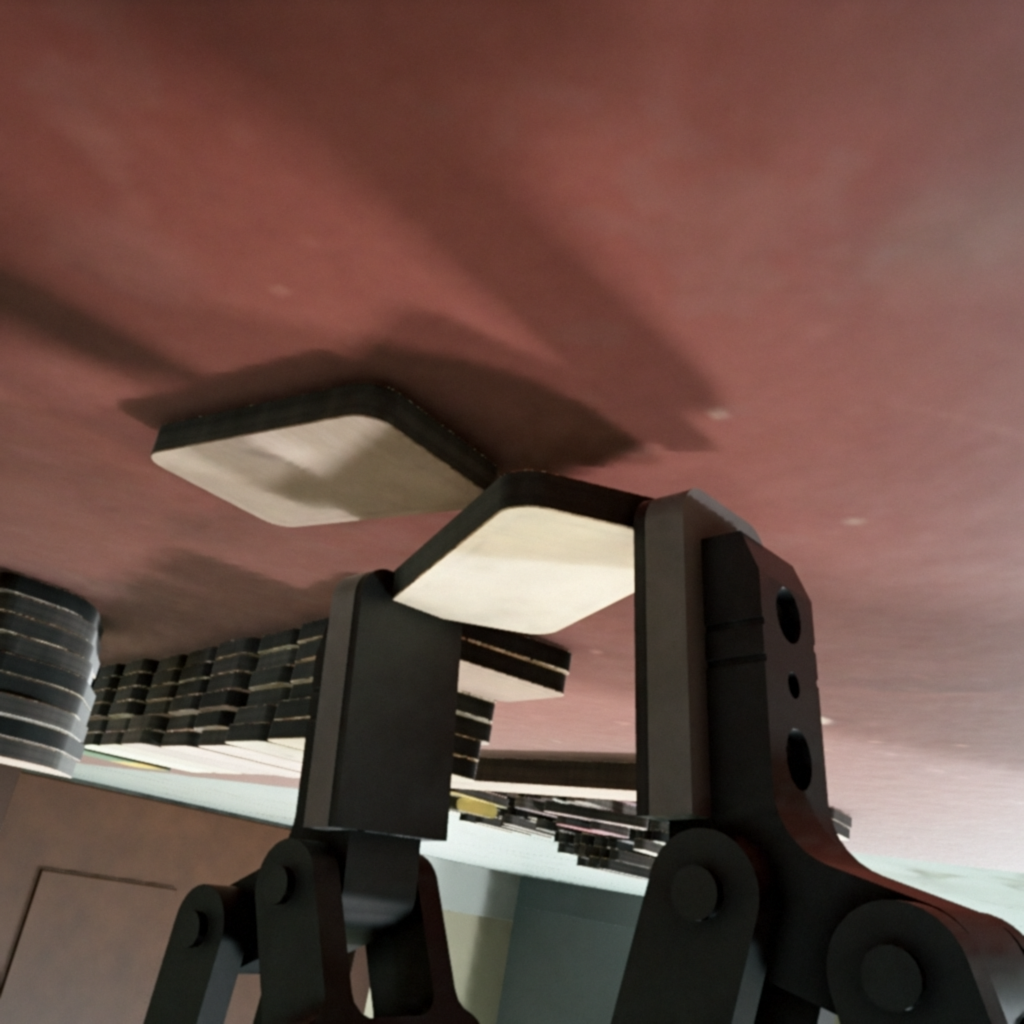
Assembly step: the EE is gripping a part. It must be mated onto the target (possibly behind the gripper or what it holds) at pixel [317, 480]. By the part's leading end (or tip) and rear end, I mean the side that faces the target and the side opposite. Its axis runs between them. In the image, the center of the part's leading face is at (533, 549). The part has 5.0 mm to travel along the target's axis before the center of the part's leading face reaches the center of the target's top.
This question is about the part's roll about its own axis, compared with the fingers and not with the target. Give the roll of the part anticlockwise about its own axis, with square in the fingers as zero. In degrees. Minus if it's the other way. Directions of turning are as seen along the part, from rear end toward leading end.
26

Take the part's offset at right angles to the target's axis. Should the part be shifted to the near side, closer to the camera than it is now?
No

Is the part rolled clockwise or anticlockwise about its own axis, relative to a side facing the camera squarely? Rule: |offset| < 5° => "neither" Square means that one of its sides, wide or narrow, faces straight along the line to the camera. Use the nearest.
clockwise

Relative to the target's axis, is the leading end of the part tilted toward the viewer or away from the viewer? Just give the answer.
away

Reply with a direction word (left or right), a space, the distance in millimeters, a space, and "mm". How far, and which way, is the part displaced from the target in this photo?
right 32.3 mm

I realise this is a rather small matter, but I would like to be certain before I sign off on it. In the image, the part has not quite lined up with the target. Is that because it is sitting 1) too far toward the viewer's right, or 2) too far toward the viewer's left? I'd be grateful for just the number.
1

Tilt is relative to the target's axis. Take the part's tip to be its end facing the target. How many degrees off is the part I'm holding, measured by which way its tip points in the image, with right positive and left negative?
-7°

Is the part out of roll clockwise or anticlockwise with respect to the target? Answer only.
anticlockwise

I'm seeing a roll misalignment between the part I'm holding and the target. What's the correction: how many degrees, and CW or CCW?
30° CW
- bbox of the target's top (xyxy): [136, 410, 507, 529]
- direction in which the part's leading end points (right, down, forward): [0.05, -0.92, 0.39]
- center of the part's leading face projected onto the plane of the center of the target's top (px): (539, 516)
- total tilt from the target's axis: 8°
